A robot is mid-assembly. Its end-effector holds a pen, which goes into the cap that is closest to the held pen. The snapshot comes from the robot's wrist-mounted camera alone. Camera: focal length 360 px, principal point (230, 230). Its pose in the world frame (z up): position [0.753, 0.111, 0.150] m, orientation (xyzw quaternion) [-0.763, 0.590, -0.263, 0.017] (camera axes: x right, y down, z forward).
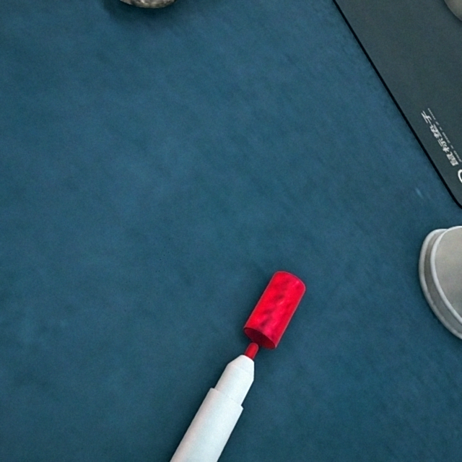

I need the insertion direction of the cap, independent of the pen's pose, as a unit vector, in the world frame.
[0.92, -0.39, 0.00]

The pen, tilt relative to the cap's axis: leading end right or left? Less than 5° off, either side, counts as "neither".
neither

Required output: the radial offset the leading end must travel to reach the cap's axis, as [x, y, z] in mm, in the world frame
[-0.2, -0.4, -0.3]

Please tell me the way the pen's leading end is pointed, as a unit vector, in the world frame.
[0.93, -0.37, 0.01]

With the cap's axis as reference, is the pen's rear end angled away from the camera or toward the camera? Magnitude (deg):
1° away

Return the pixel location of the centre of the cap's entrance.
(258, 338)

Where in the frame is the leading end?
(255, 343)

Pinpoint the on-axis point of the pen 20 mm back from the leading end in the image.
(231, 388)

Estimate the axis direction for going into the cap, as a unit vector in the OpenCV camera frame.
[0.50, -0.71, 0.50]

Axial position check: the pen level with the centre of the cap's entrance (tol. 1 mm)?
No

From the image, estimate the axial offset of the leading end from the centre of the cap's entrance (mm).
2.8

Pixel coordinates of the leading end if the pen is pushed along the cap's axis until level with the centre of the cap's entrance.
(258, 338)
